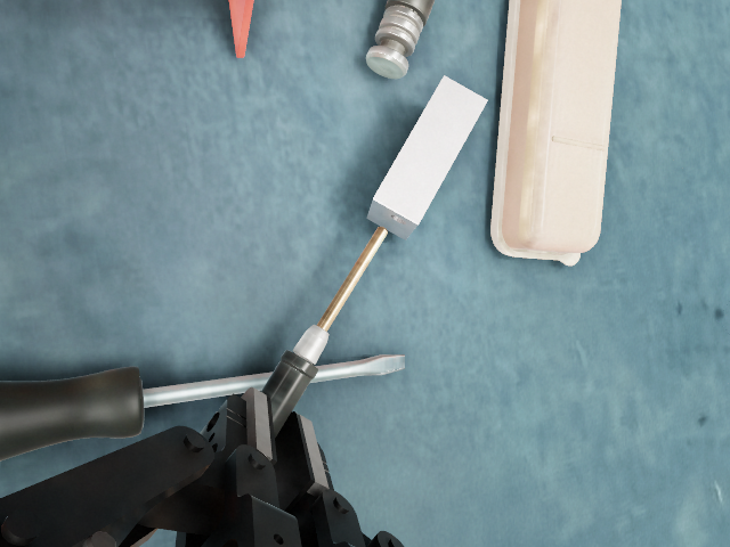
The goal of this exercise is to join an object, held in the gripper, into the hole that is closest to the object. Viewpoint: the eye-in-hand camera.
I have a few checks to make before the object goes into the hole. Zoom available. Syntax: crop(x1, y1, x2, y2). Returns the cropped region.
crop(320, 210, 440, 330)
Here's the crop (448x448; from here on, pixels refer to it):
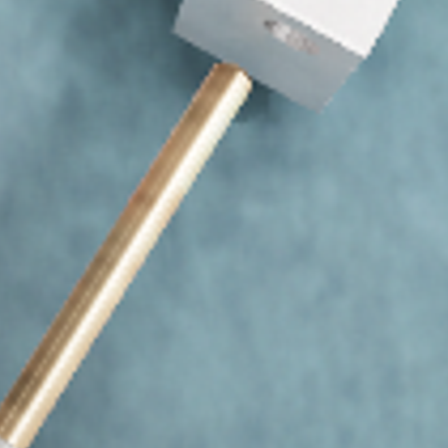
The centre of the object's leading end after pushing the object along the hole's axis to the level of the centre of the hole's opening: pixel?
[258, 33]
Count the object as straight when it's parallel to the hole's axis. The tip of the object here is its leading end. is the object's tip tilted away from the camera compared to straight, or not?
yes
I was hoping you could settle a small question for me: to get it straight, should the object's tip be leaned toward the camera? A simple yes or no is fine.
Yes
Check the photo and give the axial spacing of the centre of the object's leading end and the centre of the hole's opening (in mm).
4 mm
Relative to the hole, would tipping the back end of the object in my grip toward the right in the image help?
Yes
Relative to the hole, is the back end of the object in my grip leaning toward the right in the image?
No
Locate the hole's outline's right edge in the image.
[320, 53]
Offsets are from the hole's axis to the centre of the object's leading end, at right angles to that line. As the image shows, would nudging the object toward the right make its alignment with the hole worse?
No
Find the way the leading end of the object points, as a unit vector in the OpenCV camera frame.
[0.51, -0.83, 0.24]
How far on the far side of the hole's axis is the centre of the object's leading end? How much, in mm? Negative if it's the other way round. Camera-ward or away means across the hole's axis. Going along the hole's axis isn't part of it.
5
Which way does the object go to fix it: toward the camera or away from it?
Toward the camera, 5 mm.
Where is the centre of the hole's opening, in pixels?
[291, 37]
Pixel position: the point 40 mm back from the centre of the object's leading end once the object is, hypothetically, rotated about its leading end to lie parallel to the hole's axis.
[38, 416]
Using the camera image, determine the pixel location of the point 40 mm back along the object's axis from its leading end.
[26, 406]
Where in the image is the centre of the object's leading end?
[238, 67]
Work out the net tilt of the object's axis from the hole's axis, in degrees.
6°
